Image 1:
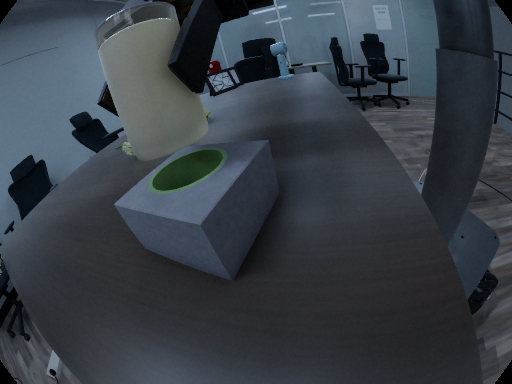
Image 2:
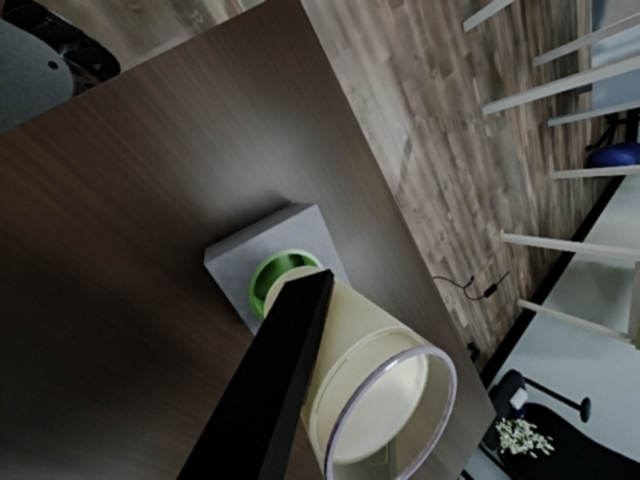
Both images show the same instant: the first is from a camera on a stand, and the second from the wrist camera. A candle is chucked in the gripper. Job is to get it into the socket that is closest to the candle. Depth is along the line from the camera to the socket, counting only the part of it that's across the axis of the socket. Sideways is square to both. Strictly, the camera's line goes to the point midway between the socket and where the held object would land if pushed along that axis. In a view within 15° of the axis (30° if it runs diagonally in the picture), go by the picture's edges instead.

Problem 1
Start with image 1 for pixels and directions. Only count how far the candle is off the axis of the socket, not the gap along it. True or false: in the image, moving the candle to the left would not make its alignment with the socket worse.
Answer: False
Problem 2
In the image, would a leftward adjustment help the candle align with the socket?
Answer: No
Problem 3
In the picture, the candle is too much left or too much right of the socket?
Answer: Too much left
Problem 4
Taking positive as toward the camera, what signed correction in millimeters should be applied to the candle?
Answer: +1.5 mm
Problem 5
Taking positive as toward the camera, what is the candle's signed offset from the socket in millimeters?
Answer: -1.5 mm
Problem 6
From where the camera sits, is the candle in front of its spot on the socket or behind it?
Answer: behind
